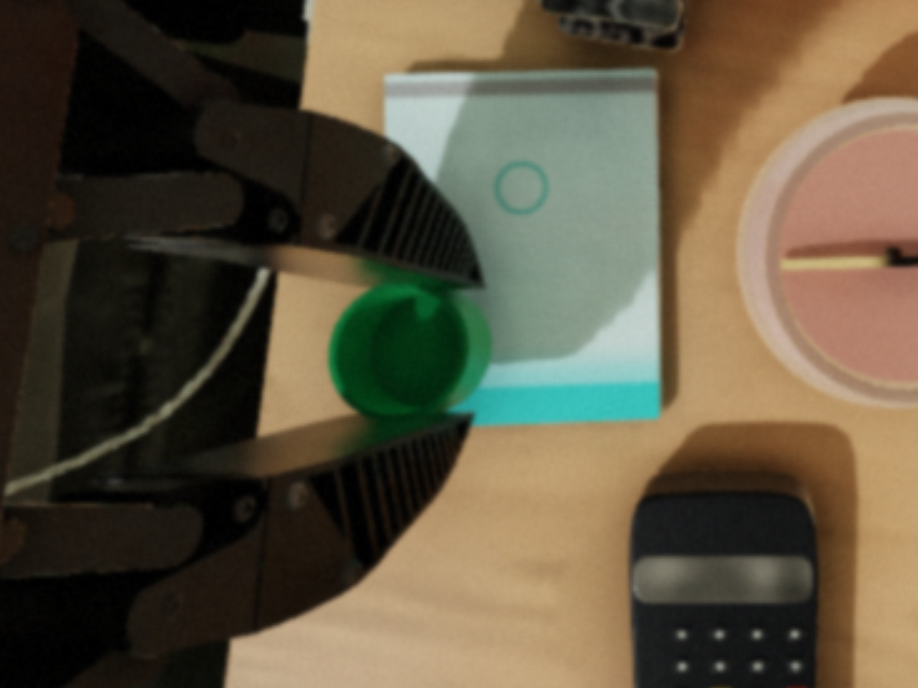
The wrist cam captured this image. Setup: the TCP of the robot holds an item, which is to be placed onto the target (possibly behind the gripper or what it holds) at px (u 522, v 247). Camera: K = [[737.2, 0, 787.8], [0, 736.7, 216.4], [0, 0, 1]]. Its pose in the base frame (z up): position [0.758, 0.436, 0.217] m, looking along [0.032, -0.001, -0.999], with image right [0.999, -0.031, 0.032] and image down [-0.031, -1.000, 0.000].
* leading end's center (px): (430, 349)
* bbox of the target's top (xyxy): [383, 68, 659, 429]
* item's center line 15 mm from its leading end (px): (398, 350)
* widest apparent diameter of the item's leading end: 134 px
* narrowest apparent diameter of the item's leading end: 123 px
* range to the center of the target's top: 19.8 cm
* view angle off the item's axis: 24°
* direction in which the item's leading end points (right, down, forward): [-0.02, 0.16, 0.99]
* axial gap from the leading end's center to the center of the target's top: 10.1 mm
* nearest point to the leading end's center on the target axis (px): (508, 249)
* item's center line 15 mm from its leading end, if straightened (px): (398, 361)
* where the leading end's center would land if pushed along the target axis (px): (448, 342)

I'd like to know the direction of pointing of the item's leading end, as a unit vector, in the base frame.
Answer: [0.01, -0.16, -0.99]

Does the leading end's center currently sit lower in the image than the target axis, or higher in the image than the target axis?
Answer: lower

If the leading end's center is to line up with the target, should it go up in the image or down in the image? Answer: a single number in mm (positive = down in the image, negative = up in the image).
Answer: -17.9

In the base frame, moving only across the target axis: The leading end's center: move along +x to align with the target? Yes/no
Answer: yes

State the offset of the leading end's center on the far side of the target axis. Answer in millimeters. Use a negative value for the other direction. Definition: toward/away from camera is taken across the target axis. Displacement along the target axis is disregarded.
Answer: 24.0

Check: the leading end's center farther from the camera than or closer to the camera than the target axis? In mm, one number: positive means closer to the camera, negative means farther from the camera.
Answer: -24.0

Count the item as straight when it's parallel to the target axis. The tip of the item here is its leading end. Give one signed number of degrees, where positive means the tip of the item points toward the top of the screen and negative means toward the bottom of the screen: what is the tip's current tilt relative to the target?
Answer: -9

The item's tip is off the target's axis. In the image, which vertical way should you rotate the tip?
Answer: Up

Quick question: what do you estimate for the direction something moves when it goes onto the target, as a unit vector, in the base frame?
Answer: [0.00, 0.00, -1.00]

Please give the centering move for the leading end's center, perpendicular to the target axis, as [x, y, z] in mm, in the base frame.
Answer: [19.1, 23.1, 0.0]
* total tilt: 9°
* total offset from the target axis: 30.0 mm
